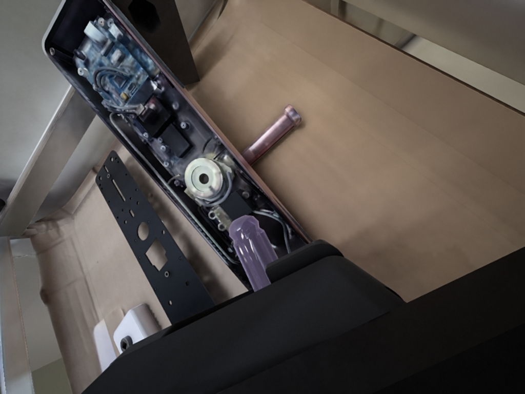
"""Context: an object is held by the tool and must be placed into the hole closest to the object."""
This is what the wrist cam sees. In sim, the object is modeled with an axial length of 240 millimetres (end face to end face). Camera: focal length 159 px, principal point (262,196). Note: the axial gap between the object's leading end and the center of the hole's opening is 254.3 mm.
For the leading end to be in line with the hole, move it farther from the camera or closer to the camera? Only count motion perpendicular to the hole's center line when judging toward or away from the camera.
farther

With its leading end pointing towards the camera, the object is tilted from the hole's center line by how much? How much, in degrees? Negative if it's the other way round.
+6.1

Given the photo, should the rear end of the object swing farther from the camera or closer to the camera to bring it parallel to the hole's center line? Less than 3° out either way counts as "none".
closer

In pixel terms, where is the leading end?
(239,218)

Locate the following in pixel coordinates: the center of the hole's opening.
(145,16)

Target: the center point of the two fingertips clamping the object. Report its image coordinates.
(274,287)

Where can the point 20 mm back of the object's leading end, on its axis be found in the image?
(251,244)

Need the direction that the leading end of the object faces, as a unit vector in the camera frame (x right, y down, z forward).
[-0.45, -0.88, 0.14]

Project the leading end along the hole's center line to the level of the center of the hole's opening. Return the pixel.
(145,13)

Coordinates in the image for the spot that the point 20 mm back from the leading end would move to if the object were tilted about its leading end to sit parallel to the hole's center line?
(251,244)

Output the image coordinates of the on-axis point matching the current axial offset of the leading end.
(237,219)
